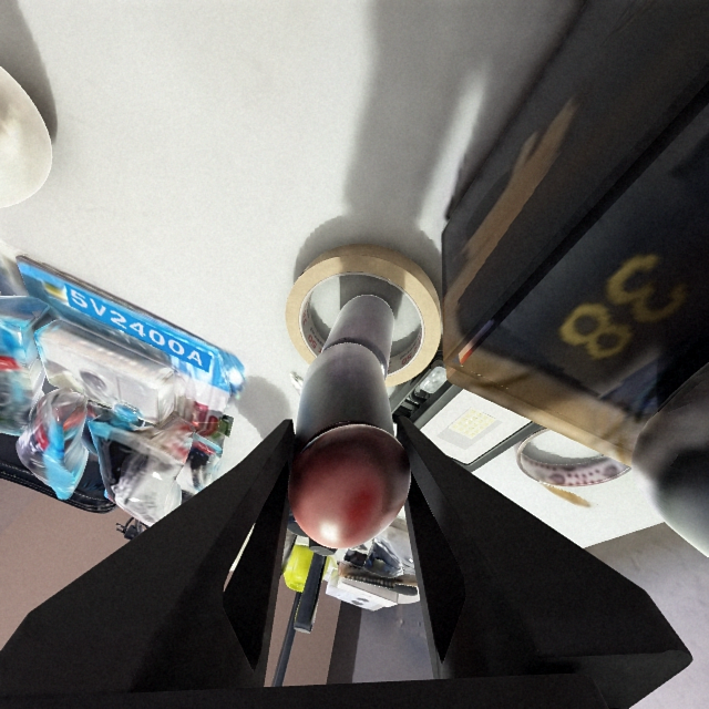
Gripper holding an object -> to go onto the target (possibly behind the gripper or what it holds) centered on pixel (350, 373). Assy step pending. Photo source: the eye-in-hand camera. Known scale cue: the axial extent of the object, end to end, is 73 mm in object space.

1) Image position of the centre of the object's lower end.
[342, 388]

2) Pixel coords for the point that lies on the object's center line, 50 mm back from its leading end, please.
[344, 457]

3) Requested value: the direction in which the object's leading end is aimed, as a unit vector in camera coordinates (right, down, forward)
[-0.05, -0.37, 0.93]

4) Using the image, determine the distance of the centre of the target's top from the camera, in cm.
17.0 cm

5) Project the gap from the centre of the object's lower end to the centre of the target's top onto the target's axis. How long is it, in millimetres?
17.4 mm

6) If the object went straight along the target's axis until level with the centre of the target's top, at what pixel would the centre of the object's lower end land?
[349, 366]

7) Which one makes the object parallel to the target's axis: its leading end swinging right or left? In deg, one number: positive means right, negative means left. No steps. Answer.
9

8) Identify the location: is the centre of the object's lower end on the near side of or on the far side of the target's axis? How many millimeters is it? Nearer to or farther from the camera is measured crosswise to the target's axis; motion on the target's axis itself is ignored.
near side, 5.1 mm

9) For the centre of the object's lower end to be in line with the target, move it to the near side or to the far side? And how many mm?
far side, 5.1 mm

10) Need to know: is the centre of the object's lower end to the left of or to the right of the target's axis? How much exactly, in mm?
left, 1.7 mm

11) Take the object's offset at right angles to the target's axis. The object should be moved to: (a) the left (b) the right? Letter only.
b

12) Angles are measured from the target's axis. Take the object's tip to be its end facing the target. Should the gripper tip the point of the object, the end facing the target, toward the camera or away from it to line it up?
Toward the camera

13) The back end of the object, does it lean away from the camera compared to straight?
No

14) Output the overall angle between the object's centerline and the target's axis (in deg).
21 degrees
